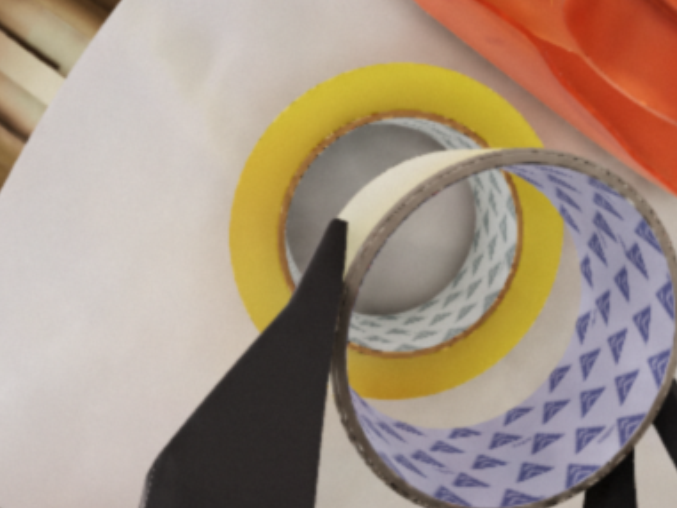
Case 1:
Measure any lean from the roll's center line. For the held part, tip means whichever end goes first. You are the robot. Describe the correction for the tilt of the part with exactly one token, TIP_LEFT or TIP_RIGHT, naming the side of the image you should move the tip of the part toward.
TIP_RIGHT
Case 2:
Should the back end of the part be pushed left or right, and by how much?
Left, 2°
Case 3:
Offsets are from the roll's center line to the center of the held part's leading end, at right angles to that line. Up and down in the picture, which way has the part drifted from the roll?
Down
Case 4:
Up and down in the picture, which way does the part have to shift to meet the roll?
Up
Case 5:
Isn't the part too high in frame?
No
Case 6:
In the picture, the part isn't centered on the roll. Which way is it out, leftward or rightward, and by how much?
Rightward, 9 mm
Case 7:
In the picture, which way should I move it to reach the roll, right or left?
left
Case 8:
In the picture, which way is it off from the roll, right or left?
right
